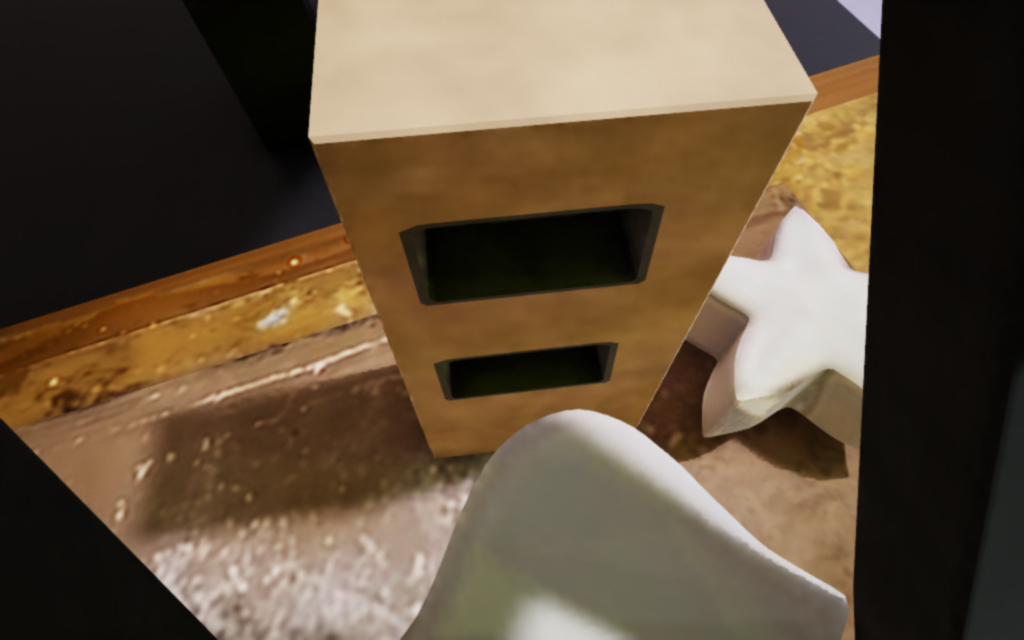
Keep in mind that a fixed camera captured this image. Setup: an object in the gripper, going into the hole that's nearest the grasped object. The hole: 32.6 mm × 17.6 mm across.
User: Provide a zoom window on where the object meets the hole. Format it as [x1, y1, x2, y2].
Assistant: [210, 20, 830, 640]
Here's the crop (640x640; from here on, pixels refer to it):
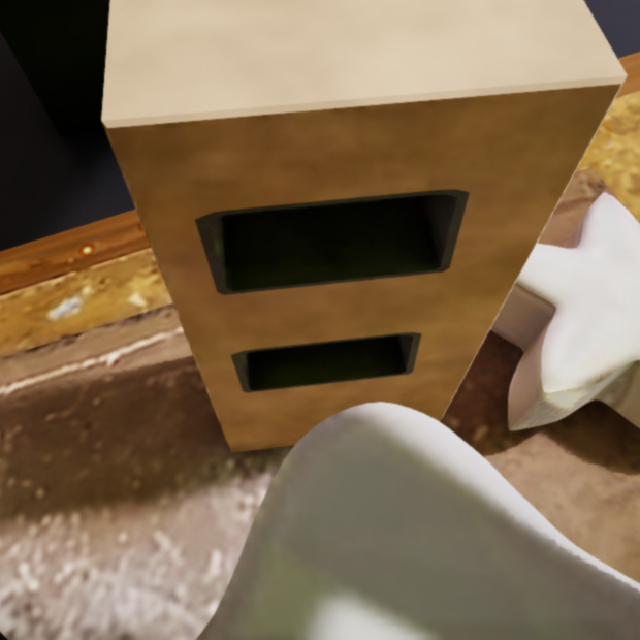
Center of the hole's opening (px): (335, 245)
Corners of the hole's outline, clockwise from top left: (206, 216), (465, 191), (439, 269), (224, 291)
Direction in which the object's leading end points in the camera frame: [-0.11, -0.86, 0.50]
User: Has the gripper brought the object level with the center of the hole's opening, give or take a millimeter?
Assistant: No
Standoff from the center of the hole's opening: 2.61 cm
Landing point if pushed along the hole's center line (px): (335, 238)
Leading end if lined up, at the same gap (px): (367, 426)
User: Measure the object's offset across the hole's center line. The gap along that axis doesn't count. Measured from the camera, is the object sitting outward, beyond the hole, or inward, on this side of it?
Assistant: Inward
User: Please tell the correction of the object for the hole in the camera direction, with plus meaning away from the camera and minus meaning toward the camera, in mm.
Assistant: +1.6 mm
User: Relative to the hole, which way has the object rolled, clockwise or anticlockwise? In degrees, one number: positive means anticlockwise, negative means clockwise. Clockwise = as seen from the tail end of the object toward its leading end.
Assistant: 0.4
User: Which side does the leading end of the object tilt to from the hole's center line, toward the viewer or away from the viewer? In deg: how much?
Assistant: Away, 0.2°
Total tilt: 0.7°
